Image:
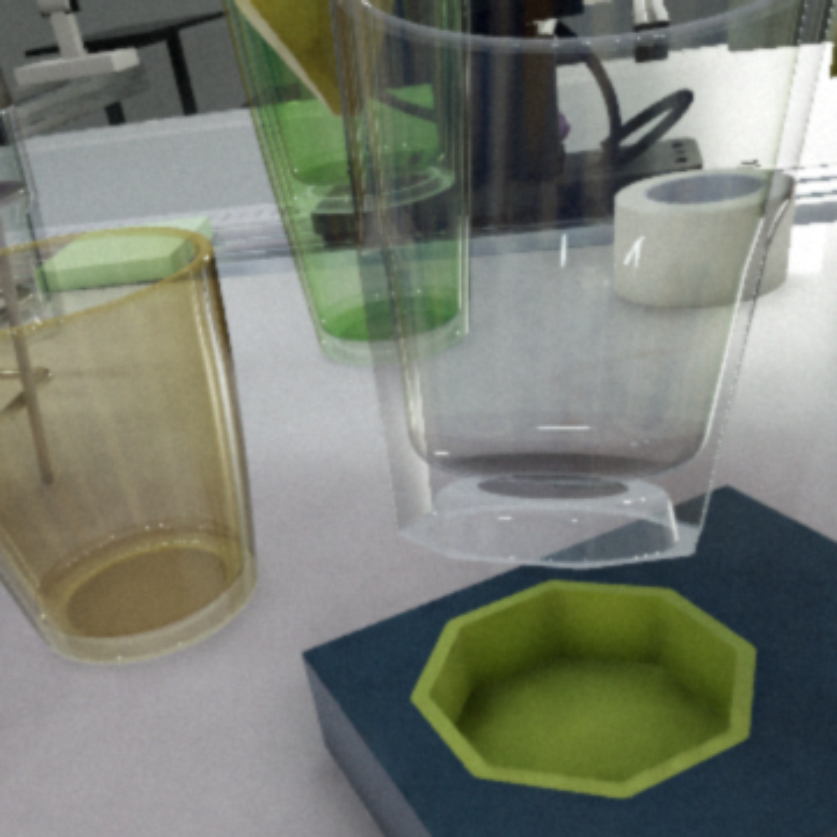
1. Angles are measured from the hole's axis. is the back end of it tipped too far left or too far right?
right

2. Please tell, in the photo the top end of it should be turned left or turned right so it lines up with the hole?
left

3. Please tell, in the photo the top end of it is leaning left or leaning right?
right

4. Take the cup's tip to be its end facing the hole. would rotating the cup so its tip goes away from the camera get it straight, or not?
yes

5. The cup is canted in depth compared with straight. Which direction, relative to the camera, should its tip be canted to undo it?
Away from the camera

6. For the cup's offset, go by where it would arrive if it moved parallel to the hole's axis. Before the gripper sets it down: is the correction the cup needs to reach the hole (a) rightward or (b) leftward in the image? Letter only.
a

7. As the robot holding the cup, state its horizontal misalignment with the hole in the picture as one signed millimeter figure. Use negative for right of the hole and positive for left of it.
+4.3 mm

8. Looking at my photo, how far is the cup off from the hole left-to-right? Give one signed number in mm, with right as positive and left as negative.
-4.3 mm

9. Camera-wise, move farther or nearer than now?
Nearer
